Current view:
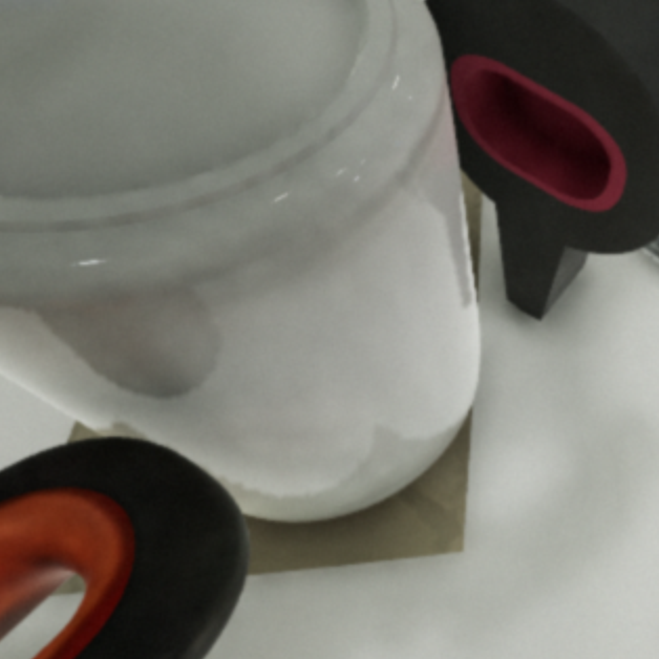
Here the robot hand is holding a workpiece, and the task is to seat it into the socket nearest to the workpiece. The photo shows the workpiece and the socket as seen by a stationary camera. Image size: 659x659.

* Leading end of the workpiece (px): (200, 467)
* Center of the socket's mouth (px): (535, 138)
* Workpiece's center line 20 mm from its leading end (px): (68, 600)
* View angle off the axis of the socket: 54°
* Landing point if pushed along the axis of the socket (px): (539, 136)
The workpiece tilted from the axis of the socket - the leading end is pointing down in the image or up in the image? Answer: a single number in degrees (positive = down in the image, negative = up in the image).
-1
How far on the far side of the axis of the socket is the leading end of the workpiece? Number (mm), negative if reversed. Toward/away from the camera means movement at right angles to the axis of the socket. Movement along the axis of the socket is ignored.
-1.8
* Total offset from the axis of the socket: 1.8 mm
